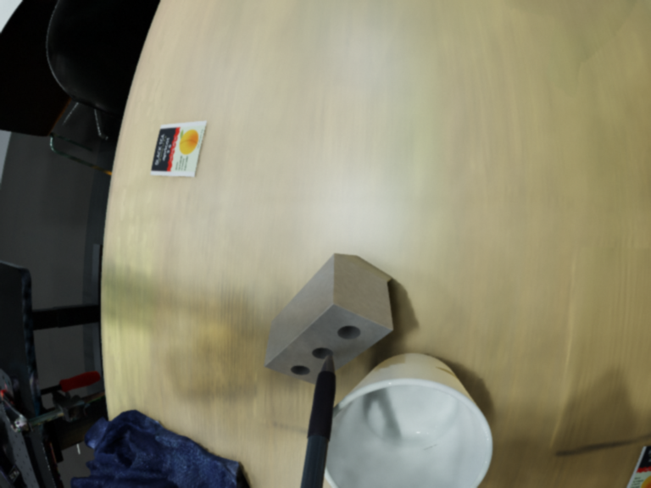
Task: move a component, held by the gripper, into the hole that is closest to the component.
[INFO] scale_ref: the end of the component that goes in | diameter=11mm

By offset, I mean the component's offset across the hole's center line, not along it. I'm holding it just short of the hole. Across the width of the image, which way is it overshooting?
To the right.
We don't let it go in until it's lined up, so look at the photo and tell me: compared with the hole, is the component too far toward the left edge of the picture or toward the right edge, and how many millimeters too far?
Toward the right edge, 4 mm
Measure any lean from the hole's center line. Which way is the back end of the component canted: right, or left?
It's canted left.
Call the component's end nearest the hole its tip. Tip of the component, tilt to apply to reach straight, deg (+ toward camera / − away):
8.1°
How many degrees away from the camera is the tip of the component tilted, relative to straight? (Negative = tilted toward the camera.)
8.1°
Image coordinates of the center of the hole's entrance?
(322, 353)
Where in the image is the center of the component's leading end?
(329, 357)
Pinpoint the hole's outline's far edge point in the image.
(322, 358)
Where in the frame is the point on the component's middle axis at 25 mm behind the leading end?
(324, 392)
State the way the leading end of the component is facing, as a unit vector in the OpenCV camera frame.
[0.11, -0.51, 0.86]
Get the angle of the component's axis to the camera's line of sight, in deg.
50.2
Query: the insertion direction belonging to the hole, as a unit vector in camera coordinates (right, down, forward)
[0.03, -0.63, 0.78]
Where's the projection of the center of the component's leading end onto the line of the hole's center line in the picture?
(322, 355)
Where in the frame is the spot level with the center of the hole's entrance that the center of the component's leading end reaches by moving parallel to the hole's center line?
(329, 355)
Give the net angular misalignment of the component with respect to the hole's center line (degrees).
9.3
